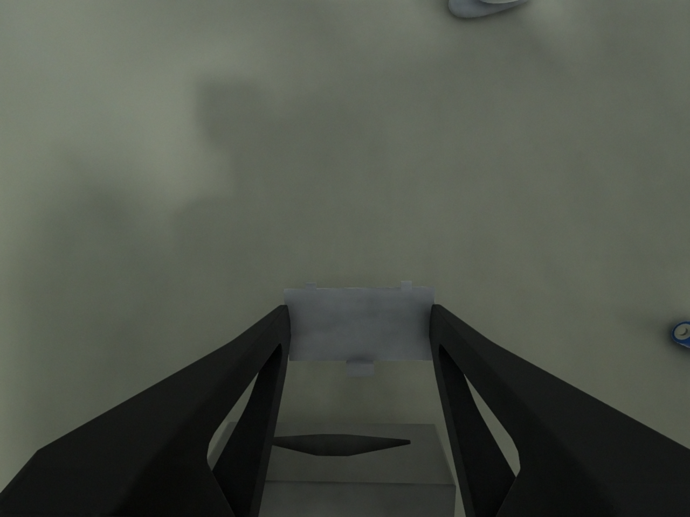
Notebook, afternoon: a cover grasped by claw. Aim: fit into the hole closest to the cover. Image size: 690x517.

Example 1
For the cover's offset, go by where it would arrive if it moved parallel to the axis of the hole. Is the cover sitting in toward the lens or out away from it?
out
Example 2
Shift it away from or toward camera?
Toward
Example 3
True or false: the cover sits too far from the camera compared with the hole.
True
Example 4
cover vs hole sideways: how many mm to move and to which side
12 mm, left
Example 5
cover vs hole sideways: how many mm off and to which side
12 mm, right
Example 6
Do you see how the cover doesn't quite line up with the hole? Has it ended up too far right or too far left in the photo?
It's ended up too far right.
